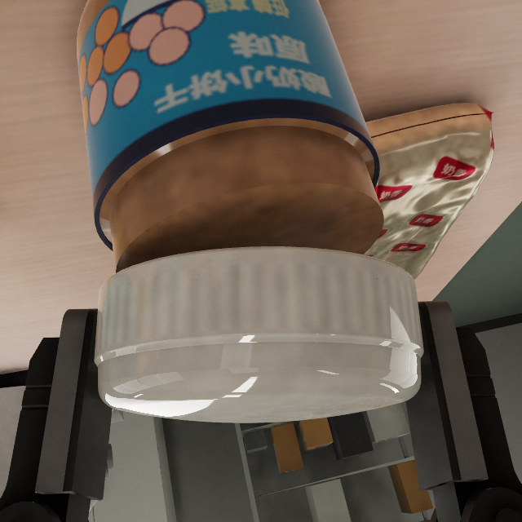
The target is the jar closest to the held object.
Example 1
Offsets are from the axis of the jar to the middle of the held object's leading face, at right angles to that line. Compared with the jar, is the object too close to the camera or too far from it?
Too far

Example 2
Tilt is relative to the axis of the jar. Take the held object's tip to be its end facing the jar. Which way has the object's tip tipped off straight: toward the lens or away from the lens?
Toward the lens, by 5°.

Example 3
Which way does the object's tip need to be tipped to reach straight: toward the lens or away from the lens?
Away from the lens, by 5°.

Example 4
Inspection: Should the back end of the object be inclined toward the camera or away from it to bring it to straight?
The back end should be inclined 5° toward the camera.

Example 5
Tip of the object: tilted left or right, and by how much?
Right by 12°

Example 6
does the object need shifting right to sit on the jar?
yes
